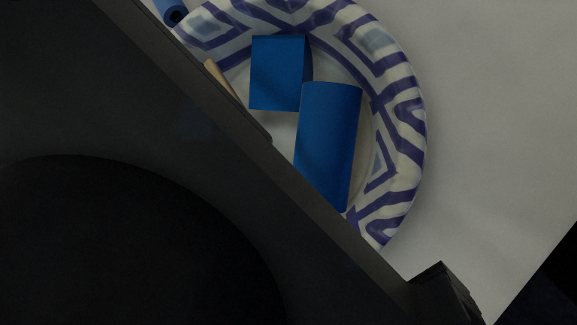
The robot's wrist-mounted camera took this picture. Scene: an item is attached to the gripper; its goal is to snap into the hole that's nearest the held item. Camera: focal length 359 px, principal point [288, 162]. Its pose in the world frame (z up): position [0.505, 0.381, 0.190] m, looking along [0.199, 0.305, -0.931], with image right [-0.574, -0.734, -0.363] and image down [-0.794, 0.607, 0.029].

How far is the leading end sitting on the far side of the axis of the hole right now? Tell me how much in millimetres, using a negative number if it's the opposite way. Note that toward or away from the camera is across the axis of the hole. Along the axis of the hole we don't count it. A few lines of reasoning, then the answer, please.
Leading end at [208, 62], hole at [176, 16]
Gap along the axis ≈ 39.6 mm
Pushed straight in, it lands at [179, 13]
Its miss has a component of 1.0 px toward the camera
Scale that way ≈ 1.54 px/mm
Offset = 1.0 / 1.54 = 0.6 mm
Answer: -0.6
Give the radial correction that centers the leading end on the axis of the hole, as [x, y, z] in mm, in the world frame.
[0.1, 2.5, 0.4]
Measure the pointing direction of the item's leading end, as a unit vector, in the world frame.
[0.99, 0.02, -0.14]
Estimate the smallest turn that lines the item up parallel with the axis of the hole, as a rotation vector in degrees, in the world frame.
[0, 4, -1]
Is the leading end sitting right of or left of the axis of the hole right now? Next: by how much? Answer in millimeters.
right, 2.5 mm
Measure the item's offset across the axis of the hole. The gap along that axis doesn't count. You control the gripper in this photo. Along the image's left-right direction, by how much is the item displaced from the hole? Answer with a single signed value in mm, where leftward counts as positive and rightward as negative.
-2.5 mm
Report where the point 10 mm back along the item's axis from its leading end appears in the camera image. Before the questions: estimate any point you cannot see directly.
[217, 76]
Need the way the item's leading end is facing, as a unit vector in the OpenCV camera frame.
[-0.53, -0.78, 0.33]
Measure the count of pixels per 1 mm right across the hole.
1.8
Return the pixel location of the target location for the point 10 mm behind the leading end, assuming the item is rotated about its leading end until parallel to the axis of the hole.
[216, 75]
